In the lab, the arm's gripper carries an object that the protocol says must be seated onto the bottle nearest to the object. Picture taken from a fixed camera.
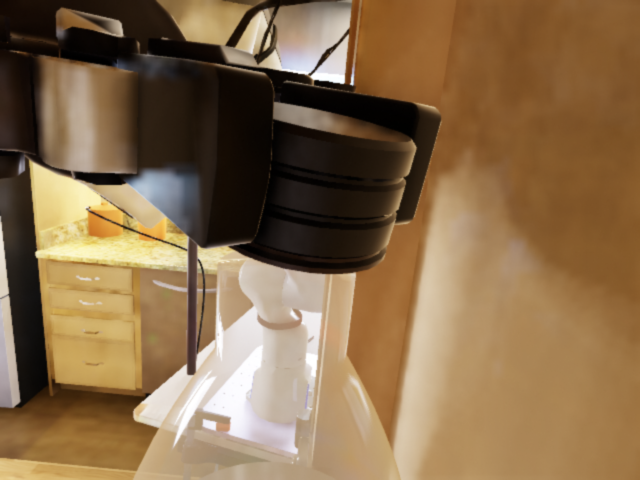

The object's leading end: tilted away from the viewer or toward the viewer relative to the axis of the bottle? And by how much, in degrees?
Away, 8 degrees
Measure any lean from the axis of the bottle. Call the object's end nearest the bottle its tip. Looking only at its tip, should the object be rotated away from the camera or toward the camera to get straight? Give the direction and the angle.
Toward the camera, 8°
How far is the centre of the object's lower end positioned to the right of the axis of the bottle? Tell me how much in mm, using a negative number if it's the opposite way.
1.6
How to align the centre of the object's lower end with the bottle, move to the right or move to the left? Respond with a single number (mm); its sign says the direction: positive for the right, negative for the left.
-1.6
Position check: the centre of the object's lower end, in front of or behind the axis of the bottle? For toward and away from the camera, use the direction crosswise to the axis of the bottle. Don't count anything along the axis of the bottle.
In front
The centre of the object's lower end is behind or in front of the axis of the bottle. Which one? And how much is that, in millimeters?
In front, 3.9 mm
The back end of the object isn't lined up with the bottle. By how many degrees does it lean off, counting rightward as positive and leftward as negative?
+6°
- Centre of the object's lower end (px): (299, 231)
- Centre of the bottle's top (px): (287, 265)
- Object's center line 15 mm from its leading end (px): (316, 143)
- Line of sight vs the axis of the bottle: 72 degrees
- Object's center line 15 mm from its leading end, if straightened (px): (306, 141)
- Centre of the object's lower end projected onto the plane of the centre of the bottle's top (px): (296, 273)
